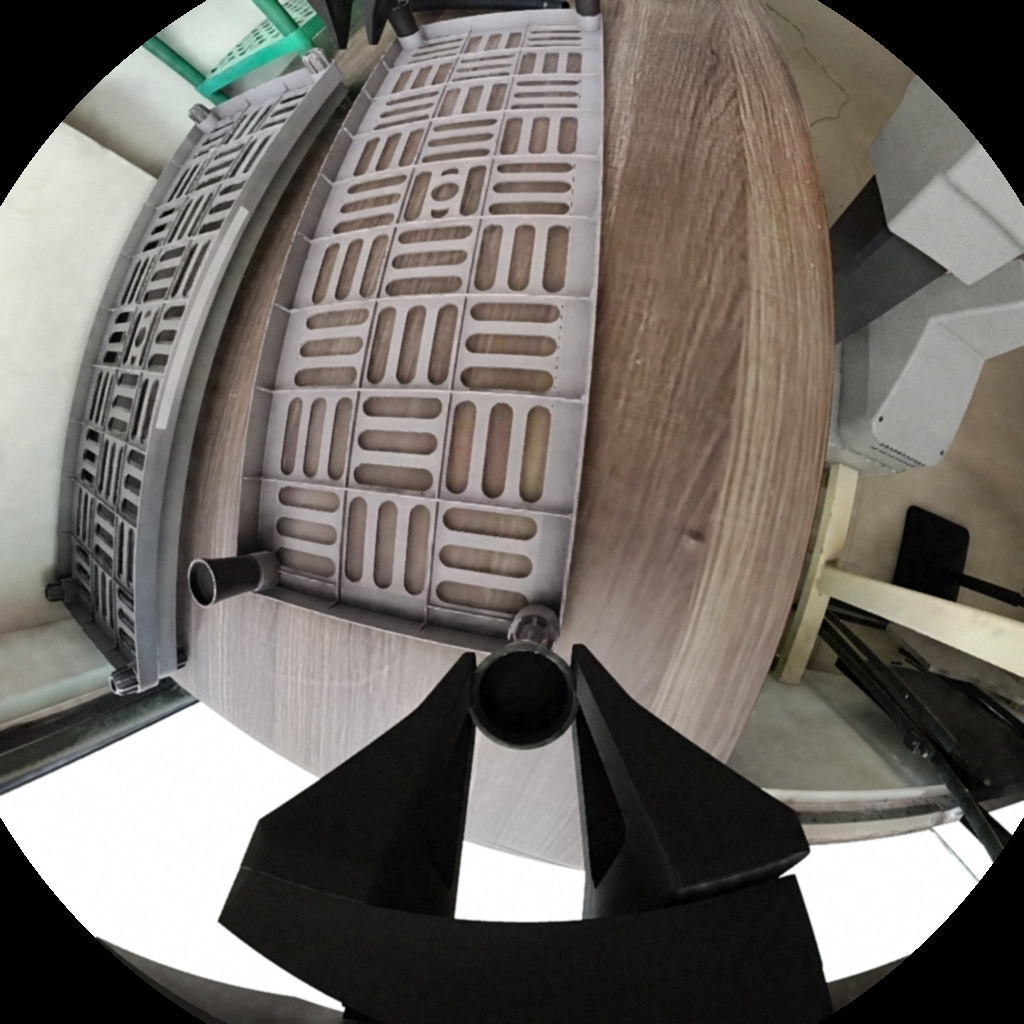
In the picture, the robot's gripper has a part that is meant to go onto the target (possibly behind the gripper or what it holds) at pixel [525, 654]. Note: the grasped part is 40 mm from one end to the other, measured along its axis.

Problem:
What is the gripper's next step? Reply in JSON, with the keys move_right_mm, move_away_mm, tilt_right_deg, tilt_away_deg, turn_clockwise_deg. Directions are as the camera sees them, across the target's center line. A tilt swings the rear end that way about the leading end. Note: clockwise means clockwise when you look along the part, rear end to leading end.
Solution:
{"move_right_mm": -1.6, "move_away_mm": 7.9, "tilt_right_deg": -3, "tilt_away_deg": 16, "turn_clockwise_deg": 0}
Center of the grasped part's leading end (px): (523, 672)
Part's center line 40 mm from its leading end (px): (523, 699)
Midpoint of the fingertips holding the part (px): (523, 664)
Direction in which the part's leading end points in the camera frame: [0.03, 0.22, 0.97]
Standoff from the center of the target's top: 35 mm
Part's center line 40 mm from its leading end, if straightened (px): (500, 733)
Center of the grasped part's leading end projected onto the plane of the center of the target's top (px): (535, 640)
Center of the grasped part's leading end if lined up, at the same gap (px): (512, 689)
